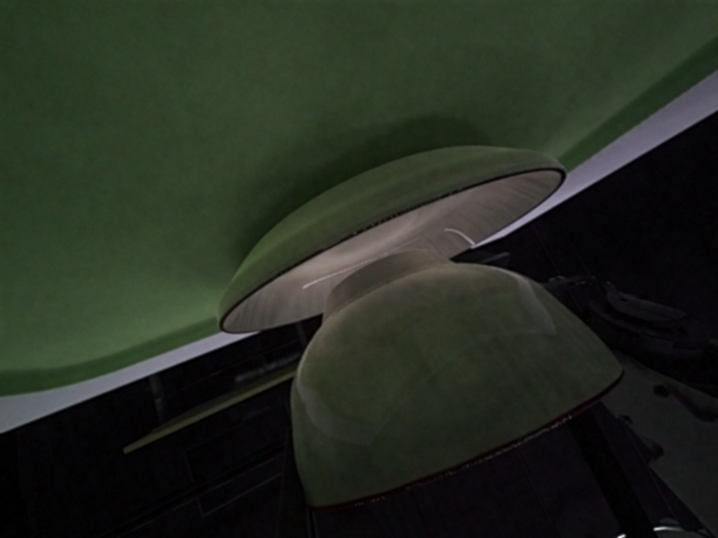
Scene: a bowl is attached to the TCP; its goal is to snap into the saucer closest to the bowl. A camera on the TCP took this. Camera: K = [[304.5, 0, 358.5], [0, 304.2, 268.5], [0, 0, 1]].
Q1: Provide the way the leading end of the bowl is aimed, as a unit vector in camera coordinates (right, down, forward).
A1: [-0.36, -0.83, 0.42]
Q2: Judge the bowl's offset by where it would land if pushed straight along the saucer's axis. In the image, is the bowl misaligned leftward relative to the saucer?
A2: Yes
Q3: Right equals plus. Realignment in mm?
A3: 6.4 mm
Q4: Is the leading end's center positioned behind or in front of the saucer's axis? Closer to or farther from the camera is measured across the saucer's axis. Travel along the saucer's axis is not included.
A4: In front
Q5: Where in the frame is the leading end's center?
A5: [382, 283]
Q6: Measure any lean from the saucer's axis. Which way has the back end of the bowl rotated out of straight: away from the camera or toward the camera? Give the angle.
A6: Toward the camera, 14°
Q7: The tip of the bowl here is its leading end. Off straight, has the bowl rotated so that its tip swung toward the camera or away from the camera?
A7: Away from the camera
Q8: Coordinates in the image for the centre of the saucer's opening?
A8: [390, 269]
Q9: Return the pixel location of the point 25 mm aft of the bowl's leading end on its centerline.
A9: [405, 332]
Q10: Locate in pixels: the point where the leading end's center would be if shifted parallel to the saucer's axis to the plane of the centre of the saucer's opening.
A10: [376, 268]
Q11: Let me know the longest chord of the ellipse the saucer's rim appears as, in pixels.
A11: 366 px
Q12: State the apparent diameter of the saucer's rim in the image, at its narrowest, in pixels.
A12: 59 px
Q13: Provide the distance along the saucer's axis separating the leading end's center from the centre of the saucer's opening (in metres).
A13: 0.0081 m
